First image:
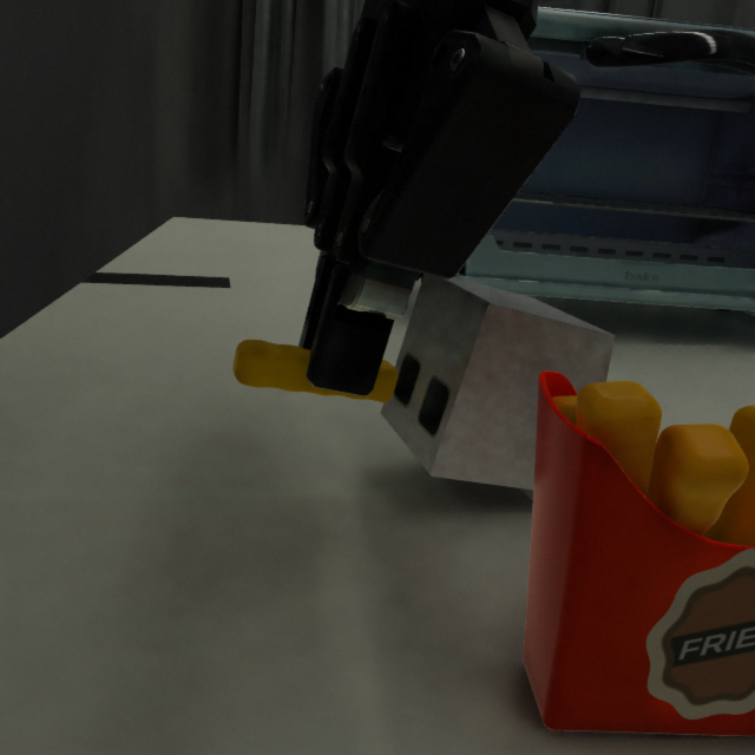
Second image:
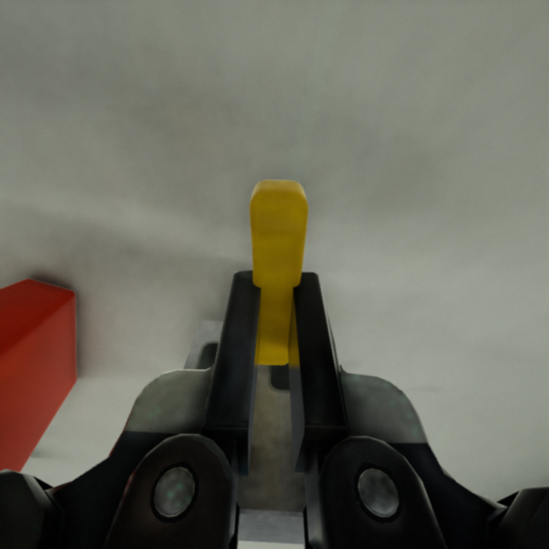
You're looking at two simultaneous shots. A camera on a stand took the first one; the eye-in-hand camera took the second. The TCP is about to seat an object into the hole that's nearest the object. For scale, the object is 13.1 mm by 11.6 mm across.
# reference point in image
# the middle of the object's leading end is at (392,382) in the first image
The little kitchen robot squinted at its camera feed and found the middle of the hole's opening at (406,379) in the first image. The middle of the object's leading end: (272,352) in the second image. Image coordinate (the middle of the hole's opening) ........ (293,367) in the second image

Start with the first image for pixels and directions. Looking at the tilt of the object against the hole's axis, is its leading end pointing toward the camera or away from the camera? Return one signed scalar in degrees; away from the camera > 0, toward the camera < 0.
0
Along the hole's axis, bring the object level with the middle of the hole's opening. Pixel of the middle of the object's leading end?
(414,386)
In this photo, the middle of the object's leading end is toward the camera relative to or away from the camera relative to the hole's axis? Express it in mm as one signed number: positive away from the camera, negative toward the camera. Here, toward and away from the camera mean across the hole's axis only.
-7.2
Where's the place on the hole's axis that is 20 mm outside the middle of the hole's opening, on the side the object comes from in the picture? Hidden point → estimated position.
(353,369)
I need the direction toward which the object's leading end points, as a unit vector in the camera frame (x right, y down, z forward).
[0.91, 0.13, 0.39]
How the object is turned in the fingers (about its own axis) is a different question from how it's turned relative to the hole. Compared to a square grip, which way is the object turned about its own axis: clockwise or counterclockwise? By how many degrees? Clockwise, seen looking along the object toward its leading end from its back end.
2° clockwise
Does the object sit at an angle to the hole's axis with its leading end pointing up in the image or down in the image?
Up
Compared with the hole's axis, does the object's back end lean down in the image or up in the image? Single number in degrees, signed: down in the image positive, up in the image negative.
+3
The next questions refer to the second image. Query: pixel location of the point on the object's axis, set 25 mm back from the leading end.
(274,291)
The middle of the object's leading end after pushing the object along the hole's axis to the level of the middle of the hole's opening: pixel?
(271,366)
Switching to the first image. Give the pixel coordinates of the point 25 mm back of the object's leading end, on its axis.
(321,372)
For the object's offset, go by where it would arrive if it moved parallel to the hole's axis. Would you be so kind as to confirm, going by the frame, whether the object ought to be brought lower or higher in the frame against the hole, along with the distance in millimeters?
Higher, 1.9 mm
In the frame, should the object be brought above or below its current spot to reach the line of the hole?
Above
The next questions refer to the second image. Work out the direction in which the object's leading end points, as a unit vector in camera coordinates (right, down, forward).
[-0.03, 0.80, 0.59]
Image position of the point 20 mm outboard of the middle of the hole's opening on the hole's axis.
(299,328)
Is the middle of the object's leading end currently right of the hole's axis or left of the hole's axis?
Left
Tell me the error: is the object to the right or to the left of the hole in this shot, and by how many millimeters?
To the left, 7.4 millimeters
